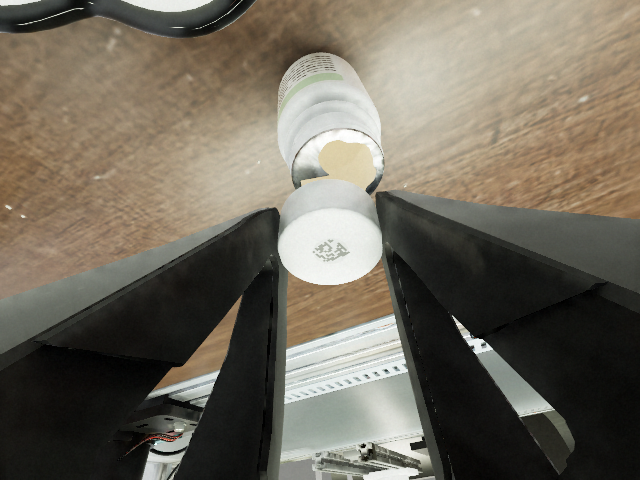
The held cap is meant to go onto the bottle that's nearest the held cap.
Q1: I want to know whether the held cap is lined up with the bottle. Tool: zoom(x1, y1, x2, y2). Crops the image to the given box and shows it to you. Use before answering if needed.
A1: zoom(240, 110, 490, 360)
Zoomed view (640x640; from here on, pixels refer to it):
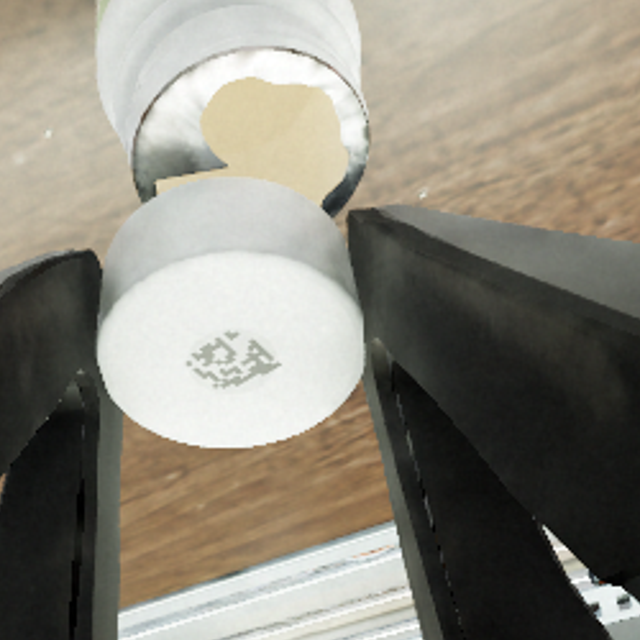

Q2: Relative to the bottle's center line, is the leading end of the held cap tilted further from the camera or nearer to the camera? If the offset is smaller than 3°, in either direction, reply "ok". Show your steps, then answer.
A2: If it were straight, the held cap would be seen about 43° from end-on
It's seen about 38° from end-on
Its rear end leans 43 - 38 = 5° nearer to the camera, so its leading end points further from the camera
Final answer: Further

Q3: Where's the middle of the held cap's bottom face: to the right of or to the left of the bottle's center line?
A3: Left

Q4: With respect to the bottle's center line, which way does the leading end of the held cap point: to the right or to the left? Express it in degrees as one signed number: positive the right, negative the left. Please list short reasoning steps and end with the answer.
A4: Leading end at (227, 284)
10 mm back along its center line: (231, 349)
If it were straight, that would be at (239, 355)
The difference has a component of 6.4 px to the left
At about 10.59 px/mm, that's 6.4 / 10.59 = 0.6 mm
Its rear end leans asin(0.6 / 10) = 3° that way, so its leading end points to the right
Final answer: +3

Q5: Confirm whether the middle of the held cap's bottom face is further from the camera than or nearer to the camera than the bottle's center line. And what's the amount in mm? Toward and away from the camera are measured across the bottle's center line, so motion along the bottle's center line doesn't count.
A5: Further, 12.2 mm

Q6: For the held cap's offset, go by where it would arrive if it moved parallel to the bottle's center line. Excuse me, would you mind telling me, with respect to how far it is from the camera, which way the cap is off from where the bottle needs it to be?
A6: Too far from the camera

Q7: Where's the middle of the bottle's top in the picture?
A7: (251, 164)

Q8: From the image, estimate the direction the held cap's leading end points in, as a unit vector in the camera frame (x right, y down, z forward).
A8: [-0.02, -0.66, 0.75]

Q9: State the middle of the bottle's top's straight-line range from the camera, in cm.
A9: 7.2 cm

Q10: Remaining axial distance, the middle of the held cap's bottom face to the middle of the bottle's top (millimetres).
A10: 2.3 mm

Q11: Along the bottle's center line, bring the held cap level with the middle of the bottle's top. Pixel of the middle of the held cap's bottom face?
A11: (224, 269)

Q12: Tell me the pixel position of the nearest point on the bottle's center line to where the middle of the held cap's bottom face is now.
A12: (255, 179)
